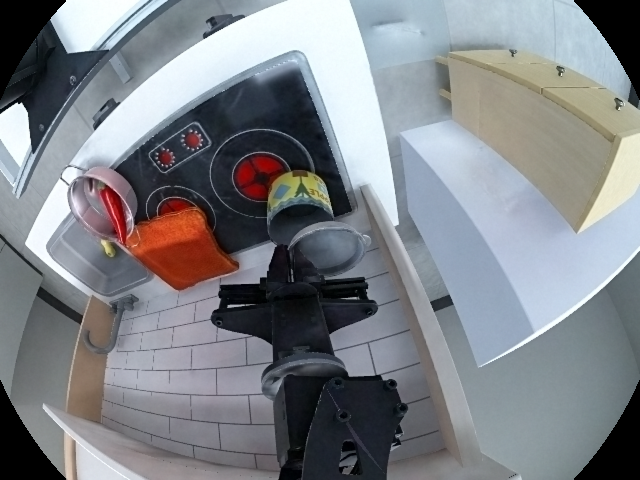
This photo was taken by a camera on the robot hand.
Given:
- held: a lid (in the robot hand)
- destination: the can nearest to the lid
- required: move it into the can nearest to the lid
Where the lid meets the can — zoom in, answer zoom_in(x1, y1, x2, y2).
zoom_in(250, 160, 420, 330)
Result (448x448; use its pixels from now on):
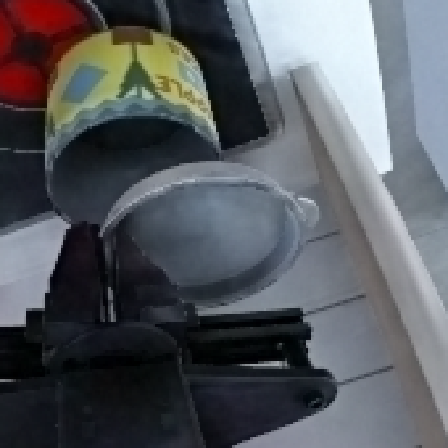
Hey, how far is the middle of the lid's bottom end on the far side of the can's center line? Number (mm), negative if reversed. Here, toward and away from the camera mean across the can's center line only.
-5.3
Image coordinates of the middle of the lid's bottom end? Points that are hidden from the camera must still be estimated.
(198, 228)
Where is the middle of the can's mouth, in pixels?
(135, 182)
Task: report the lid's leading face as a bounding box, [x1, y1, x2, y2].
[104, 161, 288, 282]
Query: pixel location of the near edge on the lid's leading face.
(191, 162)
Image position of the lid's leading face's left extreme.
(105, 242)
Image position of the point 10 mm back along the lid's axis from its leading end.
(202, 253)
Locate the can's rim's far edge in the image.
(146, 236)
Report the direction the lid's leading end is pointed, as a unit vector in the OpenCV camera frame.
[-0.13, -0.75, 0.65]
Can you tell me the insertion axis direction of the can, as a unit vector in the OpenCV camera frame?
[-0.13, -0.74, 0.66]
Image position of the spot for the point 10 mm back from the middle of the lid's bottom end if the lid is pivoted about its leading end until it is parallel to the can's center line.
(202, 253)
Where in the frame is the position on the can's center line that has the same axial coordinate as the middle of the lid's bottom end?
(142, 247)
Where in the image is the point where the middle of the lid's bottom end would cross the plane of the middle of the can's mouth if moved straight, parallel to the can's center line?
(185, 164)
